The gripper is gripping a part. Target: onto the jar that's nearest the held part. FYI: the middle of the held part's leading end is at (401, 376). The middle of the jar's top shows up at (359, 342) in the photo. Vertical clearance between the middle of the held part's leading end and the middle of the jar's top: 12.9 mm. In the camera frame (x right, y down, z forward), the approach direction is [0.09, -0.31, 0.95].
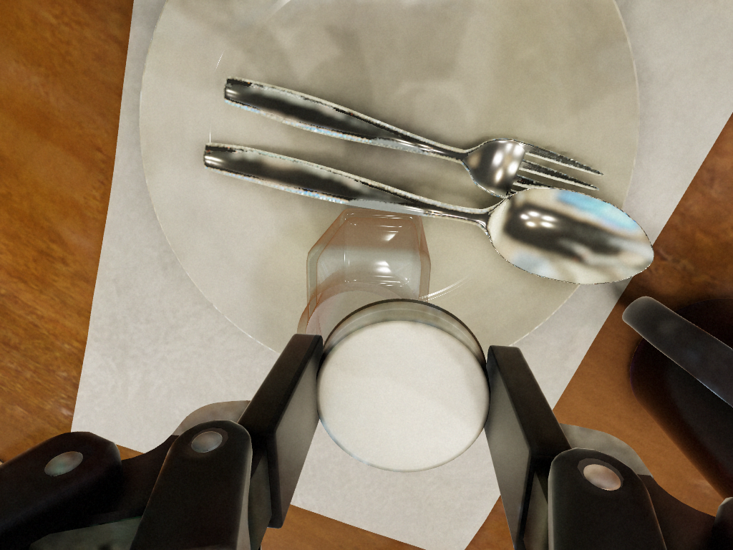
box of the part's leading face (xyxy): [318, 297, 486, 446]
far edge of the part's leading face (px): (391, 445)
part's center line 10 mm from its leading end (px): (400, 397)
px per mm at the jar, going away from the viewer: 3.1
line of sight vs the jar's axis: 28.1°
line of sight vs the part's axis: 30.4°
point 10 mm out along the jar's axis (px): (355, 360)
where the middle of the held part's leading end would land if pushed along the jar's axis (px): (401, 352)
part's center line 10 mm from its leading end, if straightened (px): (400, 398)
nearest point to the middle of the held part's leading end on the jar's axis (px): (354, 365)

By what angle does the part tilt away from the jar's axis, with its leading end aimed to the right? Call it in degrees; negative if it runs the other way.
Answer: 0.3

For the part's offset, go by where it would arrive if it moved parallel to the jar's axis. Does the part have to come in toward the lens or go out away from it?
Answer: in

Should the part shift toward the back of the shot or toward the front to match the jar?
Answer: Toward the front
